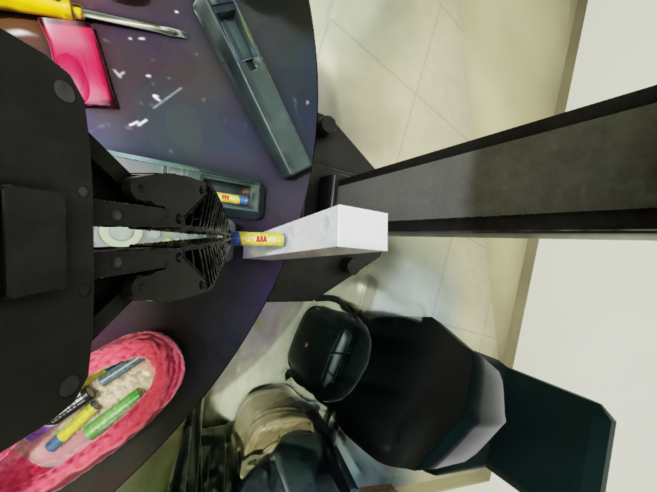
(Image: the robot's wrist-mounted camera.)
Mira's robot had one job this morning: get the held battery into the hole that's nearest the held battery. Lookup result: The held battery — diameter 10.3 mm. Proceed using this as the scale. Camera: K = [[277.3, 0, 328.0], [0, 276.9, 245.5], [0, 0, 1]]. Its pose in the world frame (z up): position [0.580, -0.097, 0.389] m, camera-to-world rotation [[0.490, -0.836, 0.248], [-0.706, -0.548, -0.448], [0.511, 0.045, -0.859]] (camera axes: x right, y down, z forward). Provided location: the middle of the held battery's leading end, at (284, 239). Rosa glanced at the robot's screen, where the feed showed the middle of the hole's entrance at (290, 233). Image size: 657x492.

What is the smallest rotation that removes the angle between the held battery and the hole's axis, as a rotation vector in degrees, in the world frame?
[7, 4, -4]

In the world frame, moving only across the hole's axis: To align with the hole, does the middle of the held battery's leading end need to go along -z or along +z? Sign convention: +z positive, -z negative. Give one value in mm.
7.2

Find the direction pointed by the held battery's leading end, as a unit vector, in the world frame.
[0.53, -0.83, 0.15]

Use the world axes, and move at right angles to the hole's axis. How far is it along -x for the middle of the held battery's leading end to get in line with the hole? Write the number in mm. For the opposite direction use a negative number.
-4.4

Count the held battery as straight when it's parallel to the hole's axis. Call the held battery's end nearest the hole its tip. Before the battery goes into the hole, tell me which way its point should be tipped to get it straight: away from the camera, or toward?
Away

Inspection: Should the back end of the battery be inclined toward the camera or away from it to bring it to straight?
The back end should be inclined 8.4° toward the camera.

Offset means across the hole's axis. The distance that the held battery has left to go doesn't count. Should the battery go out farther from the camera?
No

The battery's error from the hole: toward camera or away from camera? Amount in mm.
Away from camera, 7.1 mm.

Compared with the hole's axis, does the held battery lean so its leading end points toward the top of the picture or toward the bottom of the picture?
Up

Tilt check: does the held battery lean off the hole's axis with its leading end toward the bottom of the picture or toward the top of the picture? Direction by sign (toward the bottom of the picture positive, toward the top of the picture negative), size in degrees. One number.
-4.0
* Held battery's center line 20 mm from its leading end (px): (258, 239)
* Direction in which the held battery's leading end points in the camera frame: [0.93, 0.02, 0.38]
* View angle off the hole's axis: 67.1 deg
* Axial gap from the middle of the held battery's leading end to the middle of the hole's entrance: 2.1 mm
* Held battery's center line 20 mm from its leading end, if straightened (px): (259, 237)
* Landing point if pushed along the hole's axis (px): (286, 239)
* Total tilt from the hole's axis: 9.3 deg
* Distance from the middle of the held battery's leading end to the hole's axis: 8.8 mm
